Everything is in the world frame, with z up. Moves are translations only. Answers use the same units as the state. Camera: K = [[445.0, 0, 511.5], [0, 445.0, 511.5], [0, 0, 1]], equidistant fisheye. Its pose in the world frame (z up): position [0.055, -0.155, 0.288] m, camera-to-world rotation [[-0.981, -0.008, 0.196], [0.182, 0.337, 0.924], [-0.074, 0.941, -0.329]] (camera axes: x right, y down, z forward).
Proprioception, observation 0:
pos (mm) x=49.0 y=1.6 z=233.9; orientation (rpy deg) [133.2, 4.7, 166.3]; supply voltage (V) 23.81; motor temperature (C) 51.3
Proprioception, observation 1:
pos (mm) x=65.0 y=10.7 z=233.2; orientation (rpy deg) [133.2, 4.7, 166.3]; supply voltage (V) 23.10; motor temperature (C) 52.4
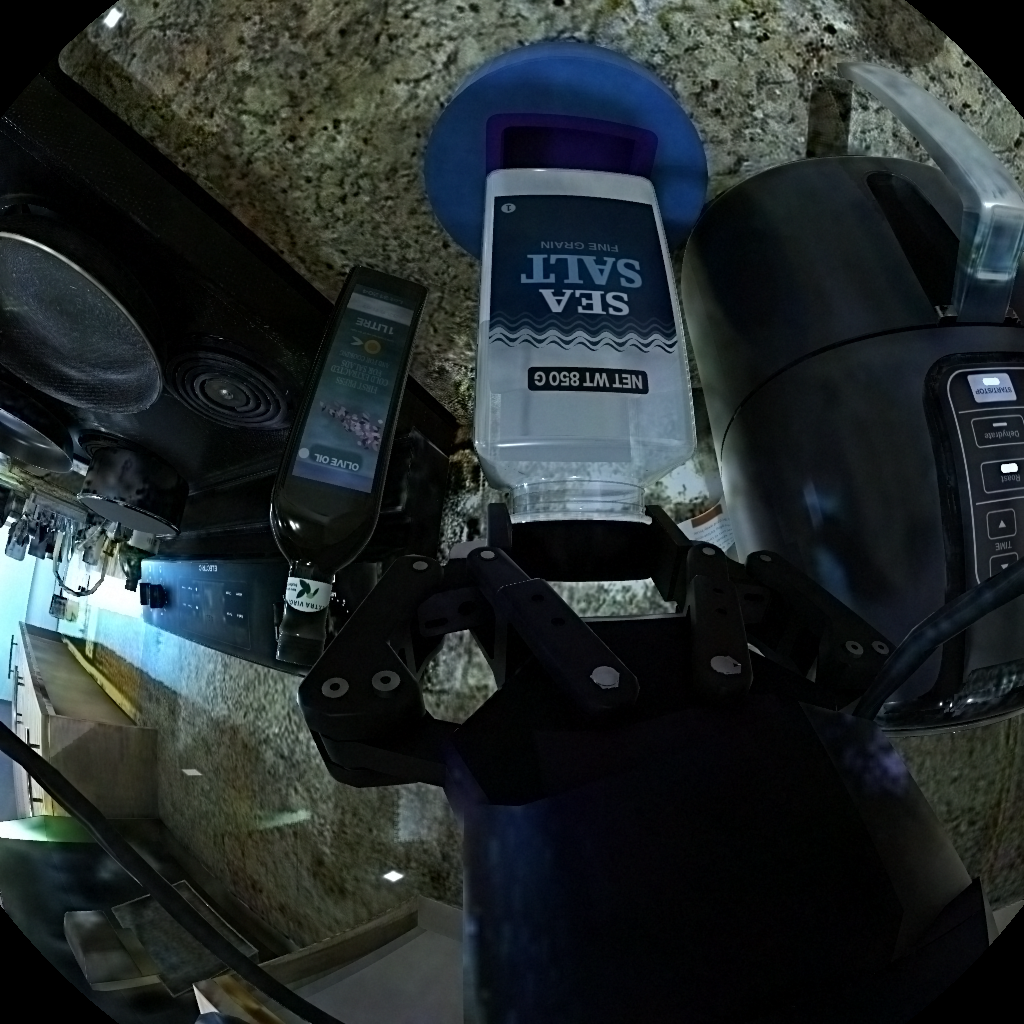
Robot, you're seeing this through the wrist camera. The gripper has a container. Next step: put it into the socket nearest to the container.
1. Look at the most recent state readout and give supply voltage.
23.10 V
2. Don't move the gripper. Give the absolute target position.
x=65.0 y=10.7 z=233.2
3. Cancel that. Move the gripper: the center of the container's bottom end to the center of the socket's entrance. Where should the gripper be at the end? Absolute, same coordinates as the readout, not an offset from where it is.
x=64.3 y=16.0 z=186.6
